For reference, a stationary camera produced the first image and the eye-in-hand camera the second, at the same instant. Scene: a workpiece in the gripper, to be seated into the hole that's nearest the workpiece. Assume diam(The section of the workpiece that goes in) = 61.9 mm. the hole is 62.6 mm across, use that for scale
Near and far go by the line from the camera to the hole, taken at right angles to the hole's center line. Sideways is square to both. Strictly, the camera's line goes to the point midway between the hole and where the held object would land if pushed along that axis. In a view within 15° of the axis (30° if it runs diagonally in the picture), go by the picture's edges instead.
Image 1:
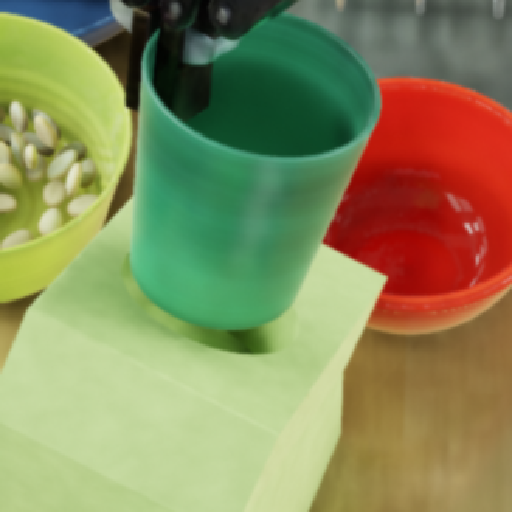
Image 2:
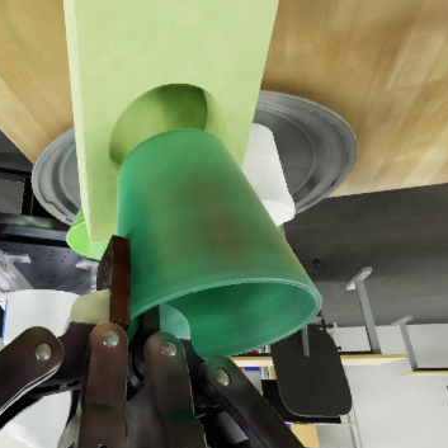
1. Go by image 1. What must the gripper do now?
Swing the workpiece's back end 7° right and 14° to the far side, pivoting on its leading end. Move the workpiece 2 mm right and 8 mm to the far side. Then guide it straight in.
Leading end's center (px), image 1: (214, 273)
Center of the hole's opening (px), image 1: (210, 297)
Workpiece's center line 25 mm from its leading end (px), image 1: (228, 217)
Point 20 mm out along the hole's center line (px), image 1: (232, 248)
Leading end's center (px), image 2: (173, 171)
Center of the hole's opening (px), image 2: (168, 145)
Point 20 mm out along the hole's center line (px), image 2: (181, 164)
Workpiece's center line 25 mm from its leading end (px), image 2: (183, 210)
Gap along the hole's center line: 13 mm
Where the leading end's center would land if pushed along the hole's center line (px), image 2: (165, 159)
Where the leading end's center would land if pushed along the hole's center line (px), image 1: (200, 305)
